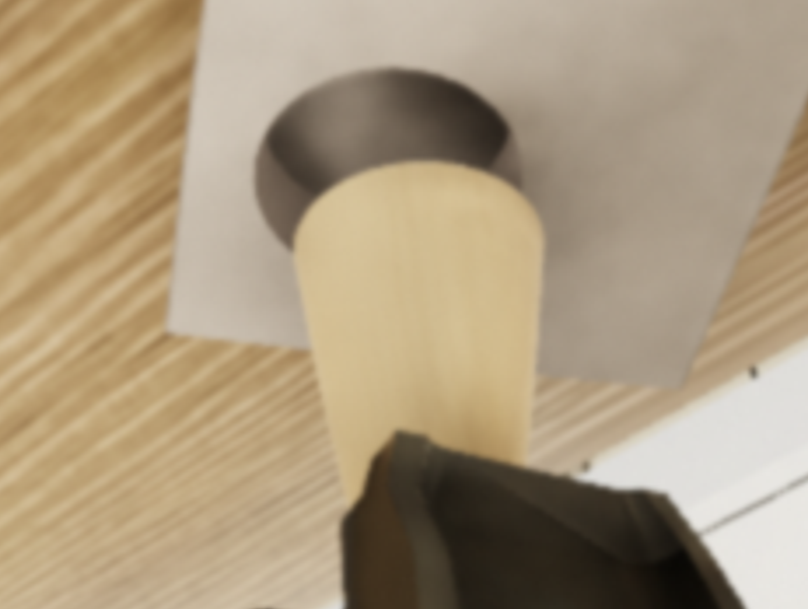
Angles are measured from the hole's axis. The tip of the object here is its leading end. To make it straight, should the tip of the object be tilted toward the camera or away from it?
The tip should be tilted 9° away from the camera.

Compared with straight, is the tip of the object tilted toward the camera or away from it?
The tip is tilted 9° toward the camera.

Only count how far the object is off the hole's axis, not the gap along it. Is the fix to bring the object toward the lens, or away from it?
Toward the lens, 4.7 mm.

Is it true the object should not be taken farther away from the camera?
Yes

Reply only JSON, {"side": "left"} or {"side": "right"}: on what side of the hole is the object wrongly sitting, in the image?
{"side": "right"}
